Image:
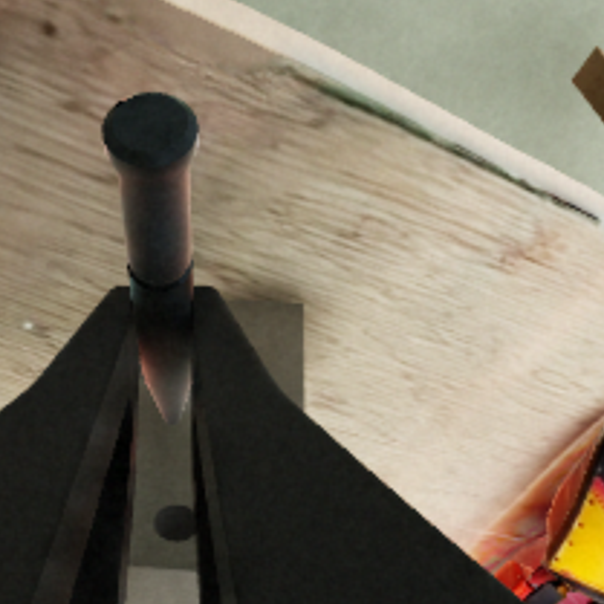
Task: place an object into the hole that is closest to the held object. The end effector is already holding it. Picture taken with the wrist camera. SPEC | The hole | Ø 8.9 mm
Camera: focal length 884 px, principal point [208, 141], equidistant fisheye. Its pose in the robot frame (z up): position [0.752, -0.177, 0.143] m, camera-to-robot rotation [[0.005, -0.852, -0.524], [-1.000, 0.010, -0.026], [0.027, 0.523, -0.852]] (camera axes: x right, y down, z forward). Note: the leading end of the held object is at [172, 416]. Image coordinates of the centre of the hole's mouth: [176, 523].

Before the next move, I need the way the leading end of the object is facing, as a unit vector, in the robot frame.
[-0.94, -0.01, -0.35]
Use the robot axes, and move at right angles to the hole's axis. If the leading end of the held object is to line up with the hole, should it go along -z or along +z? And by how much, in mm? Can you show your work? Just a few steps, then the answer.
Move right ≈ 0.0 mm, along [0.00, -1.00, -0.03]
Move to the far side ≈ 0.1 mm, along [0.00, 0.03, -1.00]
z: 0.0 × -0.03 + 0.1 × -1.0 = -0.1 mm
Final answer: -z, 0.1 mm
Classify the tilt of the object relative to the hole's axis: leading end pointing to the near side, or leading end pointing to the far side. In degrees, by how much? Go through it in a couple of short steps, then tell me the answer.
If it were straight, the object would be seen about 41° from end-on
It's seen about 20° from end-on
Its tail end leans 41 - 20 = 21° to the near side, so its leading end points to the far side
Final answer: Far side, 21 degrees
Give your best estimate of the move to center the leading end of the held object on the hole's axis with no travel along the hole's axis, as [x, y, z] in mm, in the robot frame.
[0.0, 0.0, -0.1]
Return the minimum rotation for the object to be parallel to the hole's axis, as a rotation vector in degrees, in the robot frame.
[0, 21, 0]
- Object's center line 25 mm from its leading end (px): [167, 356]
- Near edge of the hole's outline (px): [177, 542]
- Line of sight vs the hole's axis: 34 degrees
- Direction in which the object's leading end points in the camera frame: [-0.01, 0.61, 0.79]
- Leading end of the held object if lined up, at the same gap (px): [172, 416]
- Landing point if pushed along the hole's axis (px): [176, 523]
